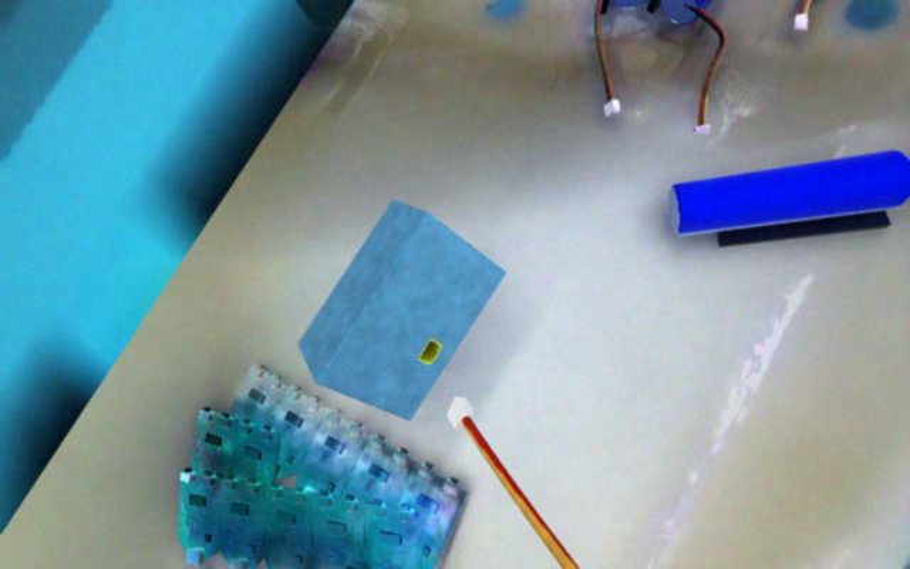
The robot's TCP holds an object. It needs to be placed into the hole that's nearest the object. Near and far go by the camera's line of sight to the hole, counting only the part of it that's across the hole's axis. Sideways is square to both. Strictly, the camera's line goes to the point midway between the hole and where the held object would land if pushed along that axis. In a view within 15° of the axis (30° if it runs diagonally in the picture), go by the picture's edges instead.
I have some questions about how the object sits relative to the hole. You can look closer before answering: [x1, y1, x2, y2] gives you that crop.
[330, 300, 560, 530]
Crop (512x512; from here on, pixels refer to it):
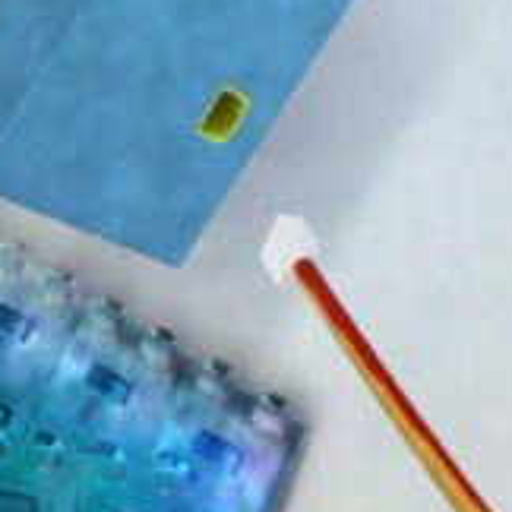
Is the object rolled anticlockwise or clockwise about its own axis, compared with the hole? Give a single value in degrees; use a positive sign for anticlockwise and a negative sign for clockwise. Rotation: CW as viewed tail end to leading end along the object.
20
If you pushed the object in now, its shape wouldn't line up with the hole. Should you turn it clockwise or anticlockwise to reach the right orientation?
Turn it clockwise.
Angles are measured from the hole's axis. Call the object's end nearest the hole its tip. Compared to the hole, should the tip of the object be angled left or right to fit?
Left.
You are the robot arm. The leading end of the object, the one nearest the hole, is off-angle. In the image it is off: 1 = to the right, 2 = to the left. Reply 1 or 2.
1
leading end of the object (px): [281, 235]
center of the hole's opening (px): [224, 115]
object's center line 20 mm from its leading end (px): [358, 372]
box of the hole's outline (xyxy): [199, 90, 245, 139]
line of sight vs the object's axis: 44°
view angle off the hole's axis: 36°
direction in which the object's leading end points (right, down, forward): [-0.35, -0.39, 0.85]
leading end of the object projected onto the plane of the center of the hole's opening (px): [181, 126]
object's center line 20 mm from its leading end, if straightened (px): [385, 347]
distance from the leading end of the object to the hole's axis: 6.3 mm
